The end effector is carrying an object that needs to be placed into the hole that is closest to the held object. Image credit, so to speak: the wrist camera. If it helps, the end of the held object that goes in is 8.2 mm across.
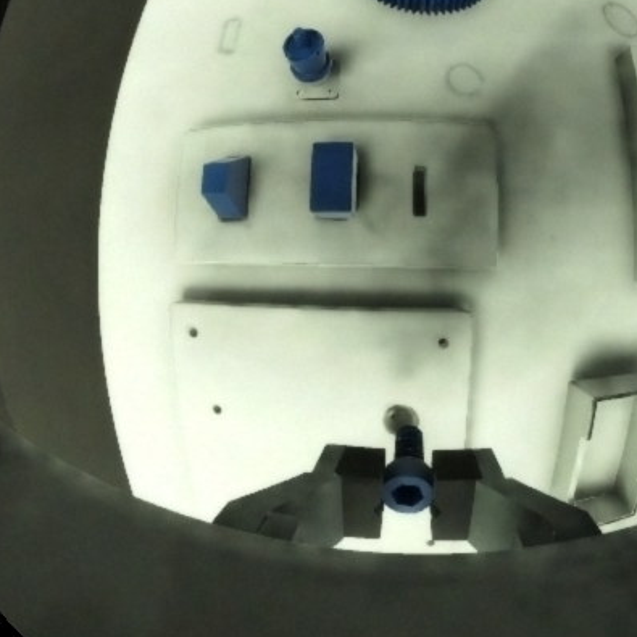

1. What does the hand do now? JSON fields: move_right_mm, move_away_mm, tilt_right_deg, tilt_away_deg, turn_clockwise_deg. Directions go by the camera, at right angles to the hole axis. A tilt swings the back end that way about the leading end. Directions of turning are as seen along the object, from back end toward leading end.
{"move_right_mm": -2.1, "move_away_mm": 4.1, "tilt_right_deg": 5, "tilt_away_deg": -3, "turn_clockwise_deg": 0}
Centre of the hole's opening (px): (401, 422)
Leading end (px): (409, 435)
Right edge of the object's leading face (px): (423, 434)
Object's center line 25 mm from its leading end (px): (406, 487)
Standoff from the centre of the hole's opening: 19.1 mm
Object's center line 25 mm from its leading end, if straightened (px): (415, 482)
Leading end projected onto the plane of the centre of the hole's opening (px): (406, 411)
